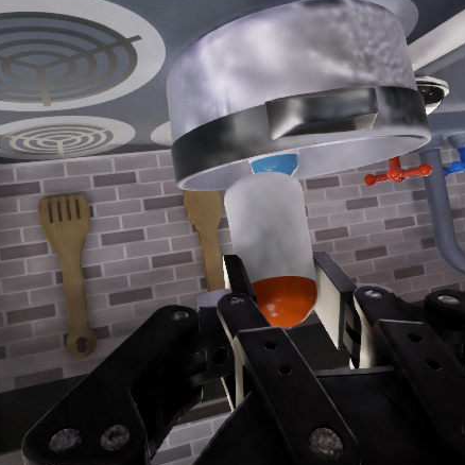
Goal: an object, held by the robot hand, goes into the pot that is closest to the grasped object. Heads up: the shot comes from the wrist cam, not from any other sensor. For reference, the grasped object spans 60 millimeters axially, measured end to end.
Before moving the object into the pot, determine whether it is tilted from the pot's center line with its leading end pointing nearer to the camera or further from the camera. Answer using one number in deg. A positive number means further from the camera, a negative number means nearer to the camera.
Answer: 27.0

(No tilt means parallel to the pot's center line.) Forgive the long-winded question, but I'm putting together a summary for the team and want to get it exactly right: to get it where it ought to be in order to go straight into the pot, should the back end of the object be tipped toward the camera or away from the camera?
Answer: Away
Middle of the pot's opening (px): (293, 169)

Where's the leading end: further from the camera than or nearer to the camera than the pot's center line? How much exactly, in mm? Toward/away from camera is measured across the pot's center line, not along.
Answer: Hard to tell from this view: somewhere between 39.0 mm nearer and 21.0 mm nearer. A closer look or another angle would help.
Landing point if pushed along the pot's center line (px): (257, 166)
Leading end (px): (261, 191)
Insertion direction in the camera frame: [-0.15, -0.99, 0.07]
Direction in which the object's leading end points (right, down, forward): [-0.04, -0.86, 0.51]
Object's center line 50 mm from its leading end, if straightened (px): (279, 302)

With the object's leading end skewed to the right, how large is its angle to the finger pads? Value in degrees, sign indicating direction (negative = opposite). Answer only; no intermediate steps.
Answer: -0.1
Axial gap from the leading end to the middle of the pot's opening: 11.1 mm
